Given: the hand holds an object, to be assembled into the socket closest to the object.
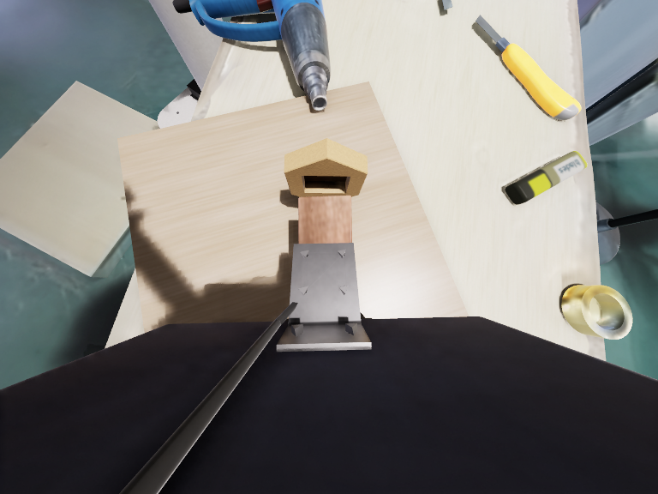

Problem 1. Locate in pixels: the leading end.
[326, 201]
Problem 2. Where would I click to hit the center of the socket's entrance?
[325, 185]
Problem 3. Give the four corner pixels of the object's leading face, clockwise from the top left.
[298, 196], [351, 194], [350, 204], [306, 206]
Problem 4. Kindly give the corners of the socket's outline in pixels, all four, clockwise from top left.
[301, 175], [350, 176], [346, 193], [304, 192]
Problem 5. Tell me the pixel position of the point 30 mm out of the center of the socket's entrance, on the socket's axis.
[325, 216]
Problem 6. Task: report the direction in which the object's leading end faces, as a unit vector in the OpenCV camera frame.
[-0.01, -1.00, 0.04]
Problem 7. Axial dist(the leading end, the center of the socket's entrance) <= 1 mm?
No
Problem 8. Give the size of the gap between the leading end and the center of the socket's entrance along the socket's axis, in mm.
21.1 mm
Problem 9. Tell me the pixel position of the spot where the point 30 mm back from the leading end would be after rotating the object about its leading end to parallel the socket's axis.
[326, 236]
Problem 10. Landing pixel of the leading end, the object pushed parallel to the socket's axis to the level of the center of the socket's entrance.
[326, 177]
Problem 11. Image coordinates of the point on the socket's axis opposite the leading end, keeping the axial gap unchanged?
[325, 207]
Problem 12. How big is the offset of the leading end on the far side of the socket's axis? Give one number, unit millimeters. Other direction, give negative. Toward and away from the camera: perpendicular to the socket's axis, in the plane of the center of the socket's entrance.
-12.8
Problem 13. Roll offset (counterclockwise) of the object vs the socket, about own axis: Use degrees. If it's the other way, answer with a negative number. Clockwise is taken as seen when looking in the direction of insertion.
8
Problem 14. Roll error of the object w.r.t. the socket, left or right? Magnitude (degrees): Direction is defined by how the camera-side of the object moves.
Left, 8 degrees
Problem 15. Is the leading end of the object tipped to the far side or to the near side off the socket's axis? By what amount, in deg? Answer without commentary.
Near side, 9 degrees
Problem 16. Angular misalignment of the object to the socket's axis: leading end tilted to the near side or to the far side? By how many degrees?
Near side, 9 degrees
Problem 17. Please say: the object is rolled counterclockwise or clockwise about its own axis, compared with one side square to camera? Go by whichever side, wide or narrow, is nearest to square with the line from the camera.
Counterclockwise
